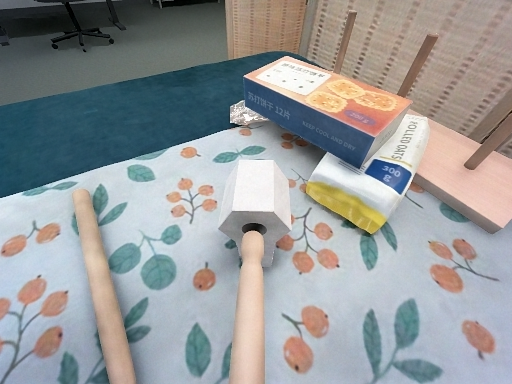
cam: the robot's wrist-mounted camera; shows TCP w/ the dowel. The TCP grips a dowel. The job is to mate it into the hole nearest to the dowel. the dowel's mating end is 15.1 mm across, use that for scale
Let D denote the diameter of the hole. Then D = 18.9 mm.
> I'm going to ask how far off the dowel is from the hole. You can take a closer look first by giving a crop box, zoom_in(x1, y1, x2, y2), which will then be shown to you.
zoom_in(200, 160, 350, 310)
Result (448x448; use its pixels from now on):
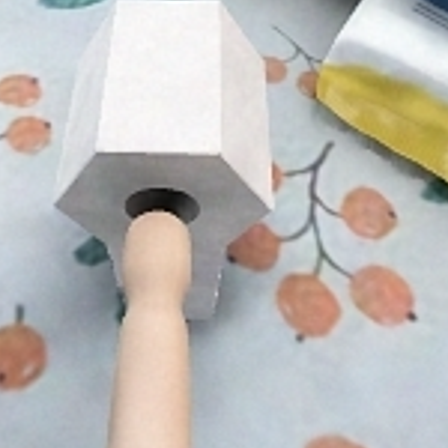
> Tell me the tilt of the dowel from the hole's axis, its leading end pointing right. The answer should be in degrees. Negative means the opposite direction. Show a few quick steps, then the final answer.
Leading end at [158, 215]
30 mm back along its center line: [153, 343]
If it were straight, that would be at [150, 344]
The difference has a component of 2.5 px right
At about 4.95 px/mm, that's 2.5 / 4.95 = 0.5 mm
Its tail end leans asin(0.5 / 30) = 1° that way, so its leading end points left
Answer: -1
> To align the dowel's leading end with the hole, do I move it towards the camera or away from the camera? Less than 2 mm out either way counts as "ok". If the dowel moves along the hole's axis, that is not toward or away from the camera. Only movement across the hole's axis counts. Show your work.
Leading end at [158, 215], hole at [161, 208]
Gap along the axis ≈ 7.7 mm
Pushed straight in, it lands at [160, 187]
Its miss has a component of 21.3 px towards the camera
Scale that way ≈ 2.19 px/mm
Offset = 21.3 / 2.19 = 9.7 mm
Answer: away
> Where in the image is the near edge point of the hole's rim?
[163, 187]
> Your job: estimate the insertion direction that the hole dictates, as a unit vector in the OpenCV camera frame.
[0.05, -0.76, 0.65]
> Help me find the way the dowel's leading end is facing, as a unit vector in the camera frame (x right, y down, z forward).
[0.03, -0.74, 0.67]
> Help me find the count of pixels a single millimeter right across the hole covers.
4.0
